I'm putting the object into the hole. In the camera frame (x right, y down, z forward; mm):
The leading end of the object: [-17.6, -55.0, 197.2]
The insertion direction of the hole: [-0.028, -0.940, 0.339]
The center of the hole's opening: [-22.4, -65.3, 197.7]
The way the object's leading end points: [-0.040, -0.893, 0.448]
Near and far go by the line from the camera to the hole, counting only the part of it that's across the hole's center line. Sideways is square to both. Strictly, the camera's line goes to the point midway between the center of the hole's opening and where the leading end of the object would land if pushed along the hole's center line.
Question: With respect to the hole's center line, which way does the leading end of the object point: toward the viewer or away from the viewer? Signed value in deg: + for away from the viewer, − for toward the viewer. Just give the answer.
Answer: 7
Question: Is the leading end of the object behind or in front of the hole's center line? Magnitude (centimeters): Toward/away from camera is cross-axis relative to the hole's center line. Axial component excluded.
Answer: Behind, 0.3 cm
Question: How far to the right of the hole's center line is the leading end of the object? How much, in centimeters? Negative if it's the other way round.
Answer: 0.5
